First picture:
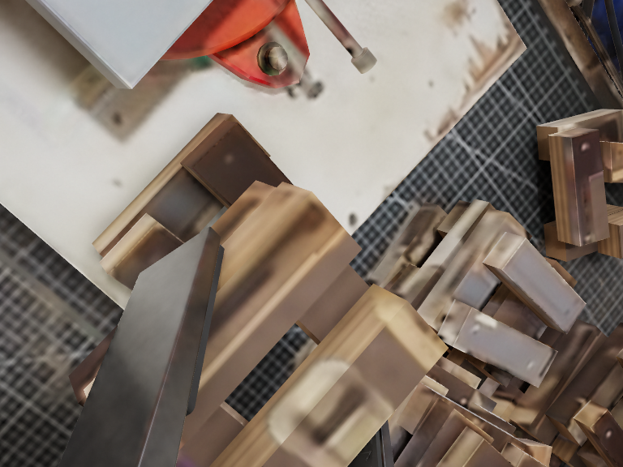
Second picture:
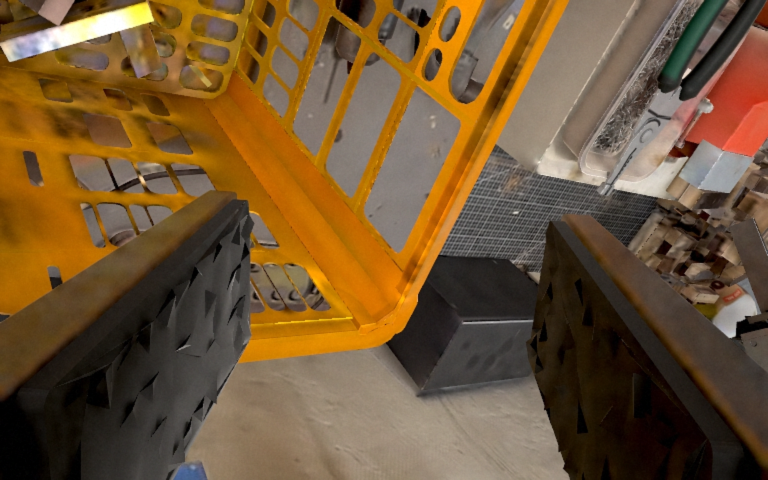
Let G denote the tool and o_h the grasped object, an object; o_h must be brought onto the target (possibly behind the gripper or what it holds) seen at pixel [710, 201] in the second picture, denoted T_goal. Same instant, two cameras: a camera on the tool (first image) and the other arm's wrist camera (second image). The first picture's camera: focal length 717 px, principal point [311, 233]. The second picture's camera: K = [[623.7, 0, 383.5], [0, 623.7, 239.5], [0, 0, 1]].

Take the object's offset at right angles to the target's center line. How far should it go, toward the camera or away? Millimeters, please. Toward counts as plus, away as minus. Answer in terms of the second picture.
+2.2 mm
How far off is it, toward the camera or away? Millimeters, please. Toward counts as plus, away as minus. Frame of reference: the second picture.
-2.2 mm
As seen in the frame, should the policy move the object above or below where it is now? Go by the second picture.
Above
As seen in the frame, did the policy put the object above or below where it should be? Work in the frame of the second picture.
Below
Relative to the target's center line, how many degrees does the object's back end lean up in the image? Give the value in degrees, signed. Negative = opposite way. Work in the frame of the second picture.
0.4
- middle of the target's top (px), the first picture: [203, 300]
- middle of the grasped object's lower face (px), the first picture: [239, 343]
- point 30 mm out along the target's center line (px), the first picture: [233, 329]
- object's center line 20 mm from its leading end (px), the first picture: [266, 368]
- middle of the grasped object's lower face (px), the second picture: [739, 221]
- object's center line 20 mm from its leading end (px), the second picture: [756, 232]
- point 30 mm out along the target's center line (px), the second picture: [735, 217]
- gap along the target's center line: 35.0 mm
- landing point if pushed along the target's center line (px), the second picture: [710, 202]
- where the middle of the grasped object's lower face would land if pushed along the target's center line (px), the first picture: [204, 308]
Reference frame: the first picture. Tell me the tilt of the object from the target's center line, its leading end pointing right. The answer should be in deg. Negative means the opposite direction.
-0.9
